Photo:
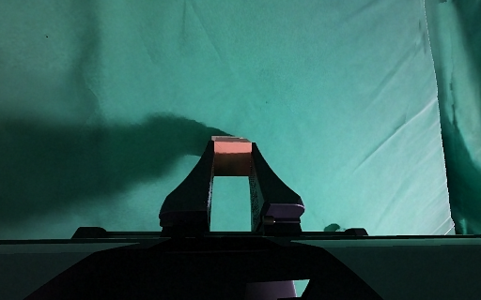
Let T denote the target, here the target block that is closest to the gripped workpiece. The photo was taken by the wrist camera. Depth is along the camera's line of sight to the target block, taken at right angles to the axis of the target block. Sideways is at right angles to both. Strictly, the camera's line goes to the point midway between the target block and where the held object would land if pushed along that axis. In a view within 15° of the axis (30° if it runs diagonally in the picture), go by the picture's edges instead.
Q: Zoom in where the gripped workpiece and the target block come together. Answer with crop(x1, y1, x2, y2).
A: crop(200, 100, 300, 200)
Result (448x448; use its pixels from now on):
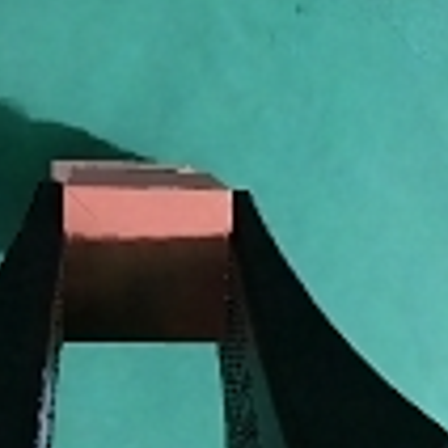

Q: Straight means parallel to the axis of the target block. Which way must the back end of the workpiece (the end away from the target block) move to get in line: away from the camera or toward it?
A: Away from the camera

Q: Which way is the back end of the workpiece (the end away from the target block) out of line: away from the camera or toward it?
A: Toward it

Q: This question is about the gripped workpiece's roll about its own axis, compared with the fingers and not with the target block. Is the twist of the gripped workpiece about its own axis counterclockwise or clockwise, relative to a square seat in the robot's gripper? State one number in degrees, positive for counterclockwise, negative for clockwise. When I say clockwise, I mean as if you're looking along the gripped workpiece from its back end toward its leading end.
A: +1

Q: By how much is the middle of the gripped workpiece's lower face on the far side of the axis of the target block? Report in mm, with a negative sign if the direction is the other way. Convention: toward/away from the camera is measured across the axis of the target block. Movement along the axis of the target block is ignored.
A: +0.1

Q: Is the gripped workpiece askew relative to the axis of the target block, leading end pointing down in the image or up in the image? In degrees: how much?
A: 9° up

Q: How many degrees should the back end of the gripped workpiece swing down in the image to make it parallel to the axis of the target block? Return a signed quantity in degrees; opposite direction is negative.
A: -9
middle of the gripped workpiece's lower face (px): (140, 234)
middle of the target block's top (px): (135, 231)
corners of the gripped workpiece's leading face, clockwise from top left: (72, 167), (210, 171), (204, 297), (71, 296)
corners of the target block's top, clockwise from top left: (70, 165), (200, 169), (194, 291), (67, 296)
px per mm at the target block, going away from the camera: 4.1
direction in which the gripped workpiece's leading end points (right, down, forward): [-0.10, -0.19, 0.98]

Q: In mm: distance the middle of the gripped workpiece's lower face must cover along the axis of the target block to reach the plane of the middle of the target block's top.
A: Unclear from this far: about 0 to 12 mm. A closer look would help.
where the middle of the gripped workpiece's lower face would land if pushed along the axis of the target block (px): (135, 231)
